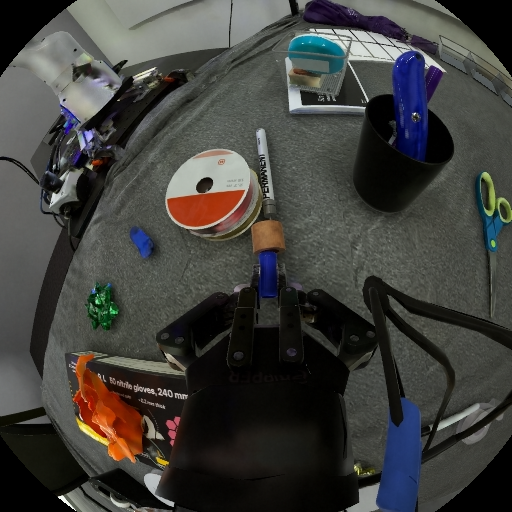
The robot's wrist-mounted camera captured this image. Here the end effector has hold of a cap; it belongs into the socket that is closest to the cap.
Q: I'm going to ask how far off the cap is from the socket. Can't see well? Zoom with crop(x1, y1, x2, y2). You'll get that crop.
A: crop(210, 220, 310, 320)
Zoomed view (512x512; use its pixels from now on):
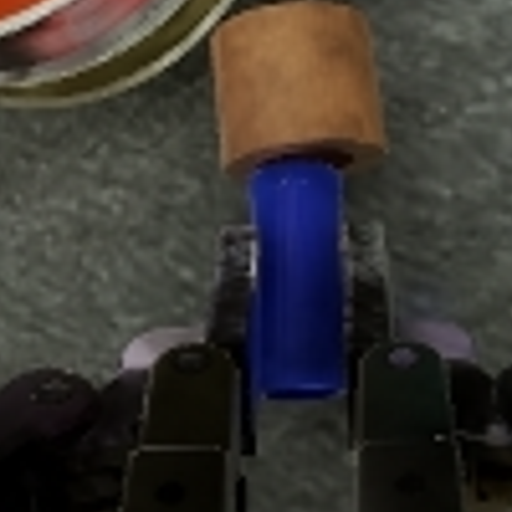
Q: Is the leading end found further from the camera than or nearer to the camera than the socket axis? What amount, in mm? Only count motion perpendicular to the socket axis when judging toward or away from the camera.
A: Hard to tell from this view: probably between 8 mm nearer and 7 mm further. A closer look or another angle would help.
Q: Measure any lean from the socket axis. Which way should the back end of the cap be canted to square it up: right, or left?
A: It should be canted right.
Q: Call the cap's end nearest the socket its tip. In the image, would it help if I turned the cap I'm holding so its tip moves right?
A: No
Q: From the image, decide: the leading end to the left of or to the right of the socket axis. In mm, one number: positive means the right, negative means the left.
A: -2
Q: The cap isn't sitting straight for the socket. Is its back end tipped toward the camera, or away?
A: Toward
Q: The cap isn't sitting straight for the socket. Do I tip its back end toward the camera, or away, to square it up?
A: Away
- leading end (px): [295, 175]
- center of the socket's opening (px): [305, 164]
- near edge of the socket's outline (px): [304, 150]
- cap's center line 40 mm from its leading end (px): [302, 392]
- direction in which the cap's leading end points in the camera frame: [-0.02, -0.94, 0.33]
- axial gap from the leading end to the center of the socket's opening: 1 mm
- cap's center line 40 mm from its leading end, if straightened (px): [318, 393]
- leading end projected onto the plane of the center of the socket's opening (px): [294, 168]
